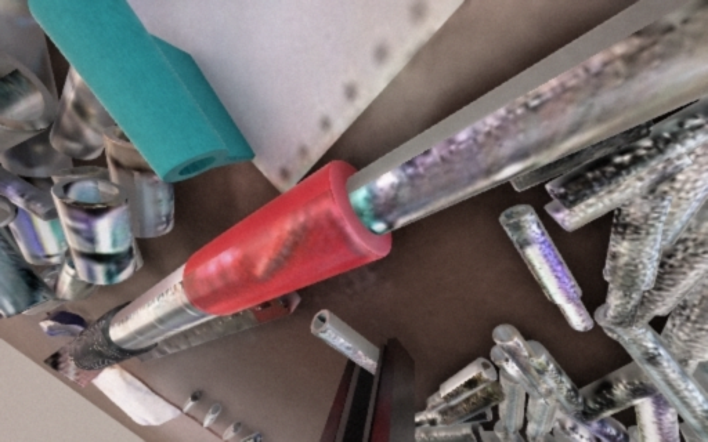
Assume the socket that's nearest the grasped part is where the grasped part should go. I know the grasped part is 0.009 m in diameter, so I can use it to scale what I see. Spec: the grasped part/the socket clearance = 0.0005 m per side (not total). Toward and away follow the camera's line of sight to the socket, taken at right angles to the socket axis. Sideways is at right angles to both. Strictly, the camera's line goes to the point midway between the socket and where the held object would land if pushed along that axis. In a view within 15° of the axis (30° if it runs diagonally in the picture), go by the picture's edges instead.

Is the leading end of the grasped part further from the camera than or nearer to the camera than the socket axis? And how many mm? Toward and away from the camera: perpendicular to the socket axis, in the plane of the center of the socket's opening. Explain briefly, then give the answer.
Leading end at x=319, y=321, socket at x=198, y=165
Gap along the axis ≈ 60.0 mm
Pushed straight in, it lands at x=207, y=163
Its miss has a component of 1.9 px further from the camera
Scale that way ≈ 0.99 px/mm
Offset = 1.9 / 0.99 = 1.9 mm
Answer: Further, 1.9 mm
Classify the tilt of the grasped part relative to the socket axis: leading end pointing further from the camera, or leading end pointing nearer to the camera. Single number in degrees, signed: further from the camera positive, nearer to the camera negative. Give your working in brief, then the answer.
If it were straight, the grasped part would be seen about 118° from end-on
It's seen about 127° from end-on
Its rear end leans 127 - 118 = 9° further from the camera, so its leading end points nearer to the camera
Answer: -9
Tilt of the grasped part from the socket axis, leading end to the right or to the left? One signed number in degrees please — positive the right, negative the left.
-14
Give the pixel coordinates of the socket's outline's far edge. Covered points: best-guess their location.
x=201, y=169
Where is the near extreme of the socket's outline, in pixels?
x=194, y=161
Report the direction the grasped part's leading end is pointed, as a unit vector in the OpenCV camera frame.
[-0.59, -0.67, -0.46]
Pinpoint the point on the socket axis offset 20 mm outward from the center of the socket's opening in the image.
x=243, y=227
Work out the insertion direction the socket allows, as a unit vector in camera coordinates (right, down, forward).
[-0.49, -0.84, -0.23]
